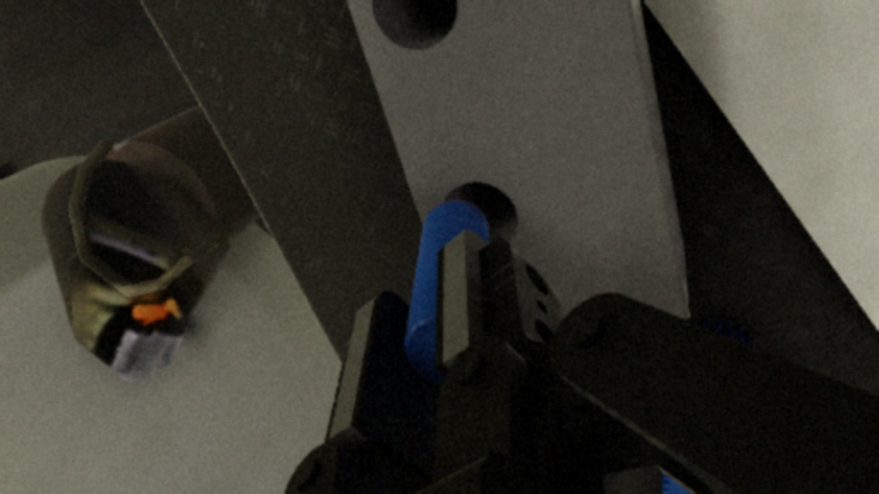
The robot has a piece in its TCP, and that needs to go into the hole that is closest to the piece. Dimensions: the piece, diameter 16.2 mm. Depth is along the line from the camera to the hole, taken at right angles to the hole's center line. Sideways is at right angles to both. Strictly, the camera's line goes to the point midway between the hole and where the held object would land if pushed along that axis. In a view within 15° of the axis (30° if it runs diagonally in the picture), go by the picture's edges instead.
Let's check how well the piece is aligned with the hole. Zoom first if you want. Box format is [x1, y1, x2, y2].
[400, 110, 590, 300]
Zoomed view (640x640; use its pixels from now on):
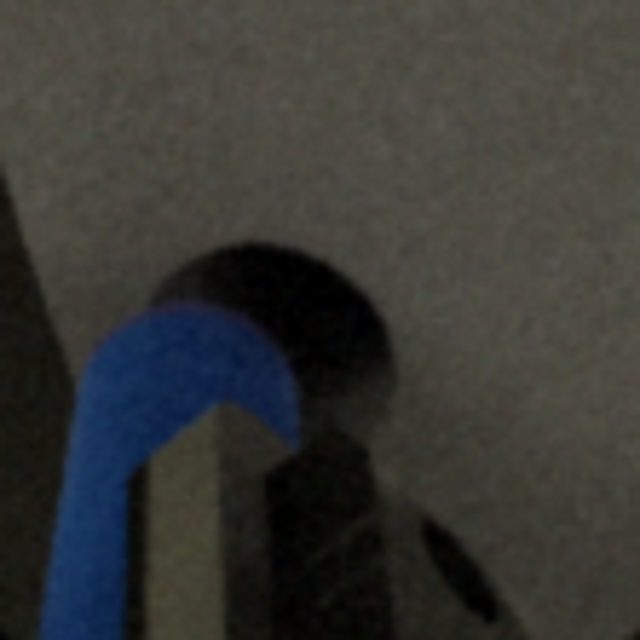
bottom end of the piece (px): (187, 398)
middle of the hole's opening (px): (264, 366)
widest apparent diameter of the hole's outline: 265 px
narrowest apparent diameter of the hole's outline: 233 px
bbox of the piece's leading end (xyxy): [78, 298, 296, 493]
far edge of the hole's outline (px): (208, 466)
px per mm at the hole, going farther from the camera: 11.4
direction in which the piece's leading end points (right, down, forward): [0.05, -0.48, 0.87]
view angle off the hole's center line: 28 deg
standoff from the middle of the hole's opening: 10.3 mm
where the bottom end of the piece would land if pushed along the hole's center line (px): (220, 340)
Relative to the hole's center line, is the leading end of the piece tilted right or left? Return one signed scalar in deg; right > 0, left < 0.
-12
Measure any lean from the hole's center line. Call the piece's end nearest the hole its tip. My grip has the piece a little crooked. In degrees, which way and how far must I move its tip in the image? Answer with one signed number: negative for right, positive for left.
-12°
